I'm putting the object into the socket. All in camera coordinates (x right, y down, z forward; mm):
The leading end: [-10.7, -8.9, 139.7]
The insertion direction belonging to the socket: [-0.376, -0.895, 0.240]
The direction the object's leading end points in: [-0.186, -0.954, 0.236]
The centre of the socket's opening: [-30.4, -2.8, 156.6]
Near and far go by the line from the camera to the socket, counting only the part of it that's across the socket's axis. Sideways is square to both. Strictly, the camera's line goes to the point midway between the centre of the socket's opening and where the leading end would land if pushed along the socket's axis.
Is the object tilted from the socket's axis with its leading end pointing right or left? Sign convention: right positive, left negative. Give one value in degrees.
11

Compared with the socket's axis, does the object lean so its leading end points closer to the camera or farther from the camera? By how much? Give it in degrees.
Closer, 1°

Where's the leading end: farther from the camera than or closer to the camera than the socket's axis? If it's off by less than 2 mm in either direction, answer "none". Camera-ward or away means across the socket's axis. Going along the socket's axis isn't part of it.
Closer

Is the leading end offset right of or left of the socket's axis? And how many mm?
Right, 19 mm
